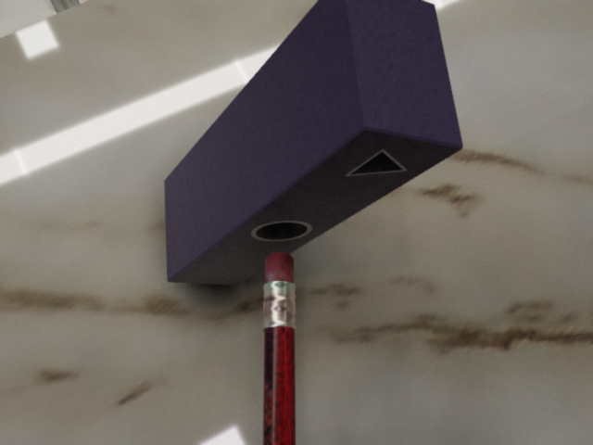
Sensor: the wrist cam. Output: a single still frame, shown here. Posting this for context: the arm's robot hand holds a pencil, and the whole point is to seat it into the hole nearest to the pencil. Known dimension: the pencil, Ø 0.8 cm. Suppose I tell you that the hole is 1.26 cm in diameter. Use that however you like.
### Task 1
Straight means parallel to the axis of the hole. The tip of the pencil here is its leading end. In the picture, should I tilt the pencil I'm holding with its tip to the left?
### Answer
Yes
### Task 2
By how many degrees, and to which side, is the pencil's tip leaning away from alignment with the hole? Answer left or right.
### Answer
5 degrees, right
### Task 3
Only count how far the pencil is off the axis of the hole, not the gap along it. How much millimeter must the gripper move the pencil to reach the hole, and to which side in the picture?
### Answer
1 mm to the right
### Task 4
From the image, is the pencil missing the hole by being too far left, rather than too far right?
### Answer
Yes
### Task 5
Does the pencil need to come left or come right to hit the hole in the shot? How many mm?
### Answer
Right, 1 mm
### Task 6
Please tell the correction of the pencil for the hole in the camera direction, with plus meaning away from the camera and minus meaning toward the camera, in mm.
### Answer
-8 mm
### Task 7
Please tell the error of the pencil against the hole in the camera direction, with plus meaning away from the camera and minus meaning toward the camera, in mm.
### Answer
+8 mm
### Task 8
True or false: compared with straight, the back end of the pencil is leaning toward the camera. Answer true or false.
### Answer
true
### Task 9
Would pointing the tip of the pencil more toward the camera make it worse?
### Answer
No
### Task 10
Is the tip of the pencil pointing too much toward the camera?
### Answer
No
